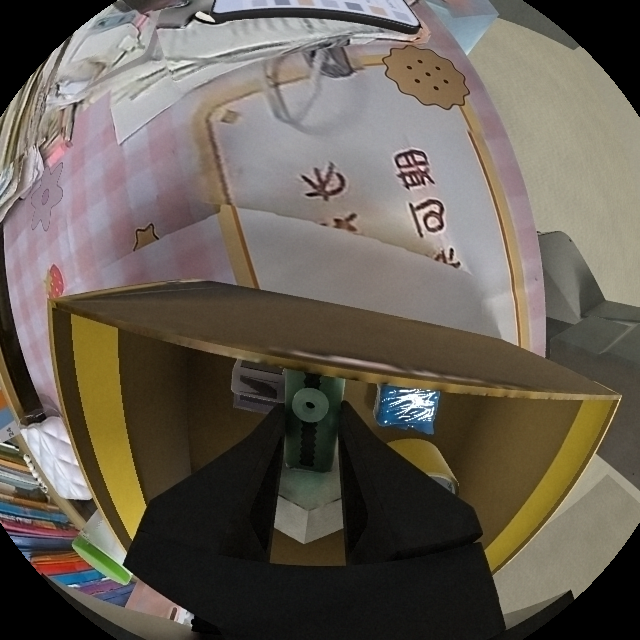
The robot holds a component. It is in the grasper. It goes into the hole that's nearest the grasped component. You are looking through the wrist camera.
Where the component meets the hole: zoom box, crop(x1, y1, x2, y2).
crop(250, 370, 430, 550)
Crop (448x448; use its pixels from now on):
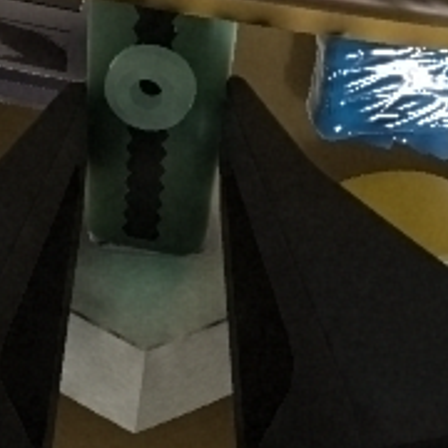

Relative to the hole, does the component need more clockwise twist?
No.

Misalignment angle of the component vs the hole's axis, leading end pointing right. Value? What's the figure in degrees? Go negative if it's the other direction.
1

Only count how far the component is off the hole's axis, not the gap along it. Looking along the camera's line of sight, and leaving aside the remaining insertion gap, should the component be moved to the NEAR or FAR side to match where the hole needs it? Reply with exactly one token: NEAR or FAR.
FAR

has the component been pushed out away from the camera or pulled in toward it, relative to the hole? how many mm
pulled in toward the camera, 3 mm

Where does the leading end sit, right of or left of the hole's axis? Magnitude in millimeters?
0 mm

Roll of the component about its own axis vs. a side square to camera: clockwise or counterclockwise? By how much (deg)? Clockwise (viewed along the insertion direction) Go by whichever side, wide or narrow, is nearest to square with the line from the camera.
clockwise, 10 deg

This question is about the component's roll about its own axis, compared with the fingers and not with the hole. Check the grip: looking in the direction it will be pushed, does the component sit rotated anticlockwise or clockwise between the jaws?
It sits rotated clockwise between the jaws.
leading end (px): [147, 235]
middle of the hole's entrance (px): [150, 227]
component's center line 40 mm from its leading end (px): [160, 67]
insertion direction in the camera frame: [-0.10, 0.98, 0.19]
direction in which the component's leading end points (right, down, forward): [-0.08, 0.98, 0.18]
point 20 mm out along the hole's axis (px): [158, 153]

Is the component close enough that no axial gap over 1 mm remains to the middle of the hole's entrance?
yes
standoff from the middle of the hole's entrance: 0 mm
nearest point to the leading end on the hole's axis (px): [150, 226]
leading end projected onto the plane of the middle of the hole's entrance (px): [147, 236]
